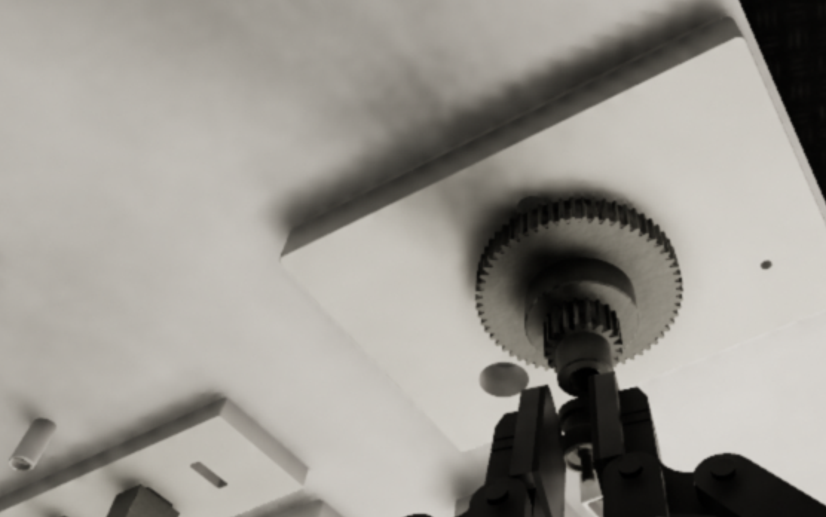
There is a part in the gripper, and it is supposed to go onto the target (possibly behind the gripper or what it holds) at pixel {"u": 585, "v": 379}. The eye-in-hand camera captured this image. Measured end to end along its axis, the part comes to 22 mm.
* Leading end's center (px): [582, 412]
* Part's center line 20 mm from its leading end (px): [588, 477]
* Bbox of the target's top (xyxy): [557, 359, 614, 399]
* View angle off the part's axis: 52°
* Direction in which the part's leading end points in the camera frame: [-0.06, -0.57, 0.82]
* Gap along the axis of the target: 3 mm
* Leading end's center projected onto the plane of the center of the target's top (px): [581, 405]

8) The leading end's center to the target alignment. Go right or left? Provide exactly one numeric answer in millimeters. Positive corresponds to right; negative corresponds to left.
2

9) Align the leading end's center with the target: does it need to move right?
Yes

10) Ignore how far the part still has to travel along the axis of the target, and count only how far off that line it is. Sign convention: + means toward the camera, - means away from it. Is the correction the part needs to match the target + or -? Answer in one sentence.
The correction is +.

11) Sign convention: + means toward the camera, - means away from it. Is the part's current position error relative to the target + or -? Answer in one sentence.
The error is -.
